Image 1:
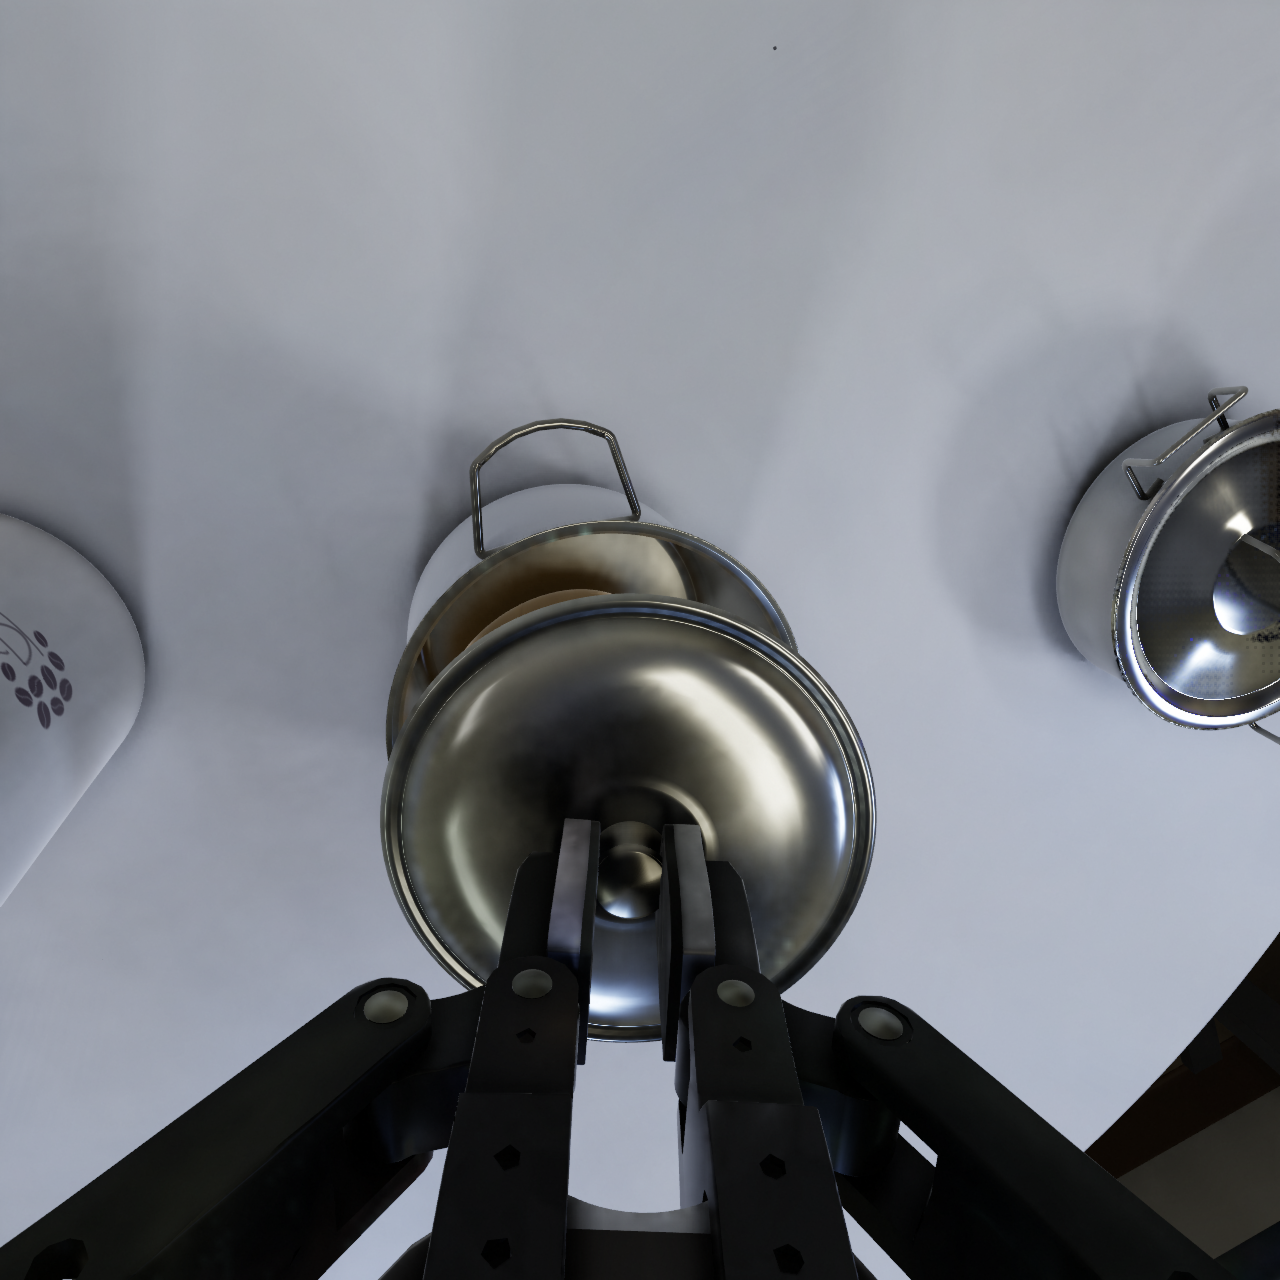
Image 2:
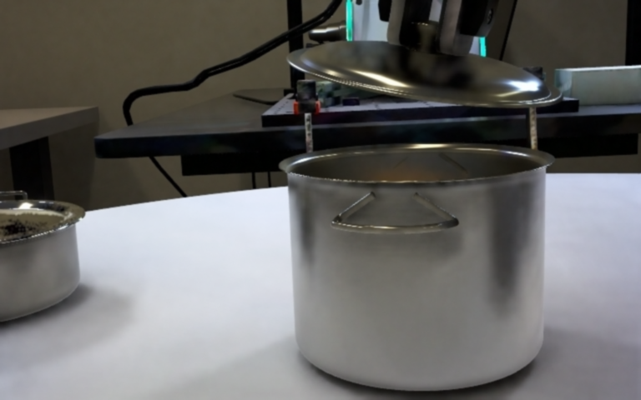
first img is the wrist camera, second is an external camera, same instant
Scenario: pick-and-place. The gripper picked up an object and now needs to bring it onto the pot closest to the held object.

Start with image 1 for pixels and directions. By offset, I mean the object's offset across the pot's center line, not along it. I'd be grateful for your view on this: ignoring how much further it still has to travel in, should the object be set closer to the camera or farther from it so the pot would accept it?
closer

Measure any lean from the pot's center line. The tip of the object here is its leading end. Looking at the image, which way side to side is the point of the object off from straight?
Right

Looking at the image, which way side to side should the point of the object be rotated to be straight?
Left

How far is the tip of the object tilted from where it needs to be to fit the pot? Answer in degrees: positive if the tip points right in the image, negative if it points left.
+9.5°

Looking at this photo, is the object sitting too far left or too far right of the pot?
It's sitting too far left.

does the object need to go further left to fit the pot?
no

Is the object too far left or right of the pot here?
left

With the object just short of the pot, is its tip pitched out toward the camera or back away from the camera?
Back away from the camera

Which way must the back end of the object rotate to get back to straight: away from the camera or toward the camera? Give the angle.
Away from the camera, 7.6°
